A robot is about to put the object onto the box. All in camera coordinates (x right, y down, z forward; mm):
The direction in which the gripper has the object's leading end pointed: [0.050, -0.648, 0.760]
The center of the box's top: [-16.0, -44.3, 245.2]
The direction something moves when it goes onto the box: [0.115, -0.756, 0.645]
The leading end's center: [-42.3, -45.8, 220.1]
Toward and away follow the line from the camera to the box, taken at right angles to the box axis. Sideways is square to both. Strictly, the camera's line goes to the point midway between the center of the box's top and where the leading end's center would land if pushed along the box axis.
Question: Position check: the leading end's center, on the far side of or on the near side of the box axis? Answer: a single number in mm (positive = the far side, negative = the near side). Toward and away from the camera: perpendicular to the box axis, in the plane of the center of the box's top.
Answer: -11.2
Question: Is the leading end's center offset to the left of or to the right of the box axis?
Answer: left
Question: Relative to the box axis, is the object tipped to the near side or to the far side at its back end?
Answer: near side
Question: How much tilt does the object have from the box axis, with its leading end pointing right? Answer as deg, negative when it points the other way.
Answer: -1
